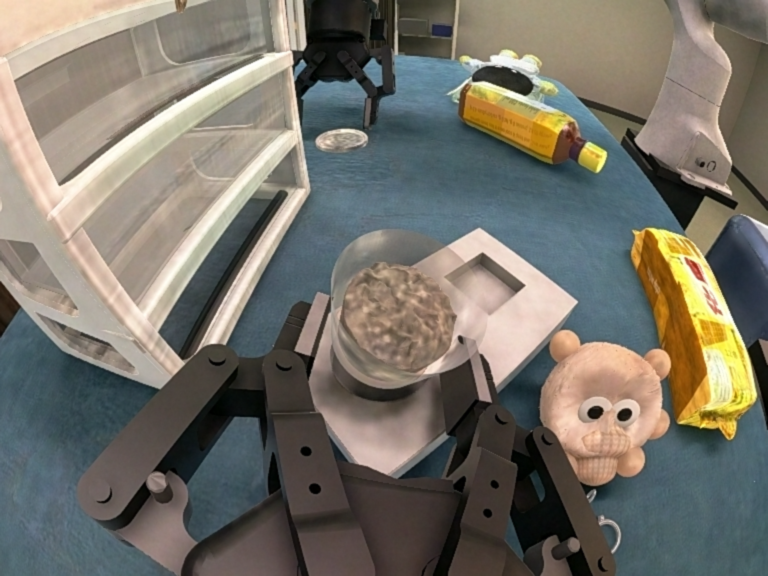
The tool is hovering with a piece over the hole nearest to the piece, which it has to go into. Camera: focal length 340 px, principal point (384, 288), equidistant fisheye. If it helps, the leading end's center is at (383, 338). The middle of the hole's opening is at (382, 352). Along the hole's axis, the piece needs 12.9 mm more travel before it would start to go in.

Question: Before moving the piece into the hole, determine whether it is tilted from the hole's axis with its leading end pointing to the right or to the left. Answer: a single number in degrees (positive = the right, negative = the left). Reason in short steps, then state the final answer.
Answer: Leading end at (383, 338)
30 mm back along its center line: (405, 307)
If it were straight, that would be at (383, 296)
The difference has a component of 21.5 px to the right
At about 2.64 px/mm, that's 21.5 / 2.64 = 8.1 mm
Its rear end leans asin(8.1 / 30) = 16° that way, so its leading end points to the left
So: -16

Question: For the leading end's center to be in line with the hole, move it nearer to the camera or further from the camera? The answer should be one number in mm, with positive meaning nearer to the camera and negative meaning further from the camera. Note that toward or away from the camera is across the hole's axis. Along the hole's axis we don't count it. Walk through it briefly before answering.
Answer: Leading end at (383, 338), hole at (382, 352)
Gap along the axis ≈ 12.9 mm
Pushed straight in, it lands at (382, 353)
Its miss has a component of 0.5 px nearer to the camera
Scale that way ≈ 1.78 px/mm
Offset = 0.5 / 1.78 = 0.3 mm
So: -0.3

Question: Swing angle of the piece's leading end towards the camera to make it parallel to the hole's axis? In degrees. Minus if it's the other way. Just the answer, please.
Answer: 8

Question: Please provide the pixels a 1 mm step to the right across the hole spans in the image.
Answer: 2.1

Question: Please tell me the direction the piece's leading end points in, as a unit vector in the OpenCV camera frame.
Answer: [-0.28, 0.52, 0.80]

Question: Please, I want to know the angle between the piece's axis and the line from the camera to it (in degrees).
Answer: 29

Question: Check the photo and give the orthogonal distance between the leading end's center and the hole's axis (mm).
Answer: 0.3
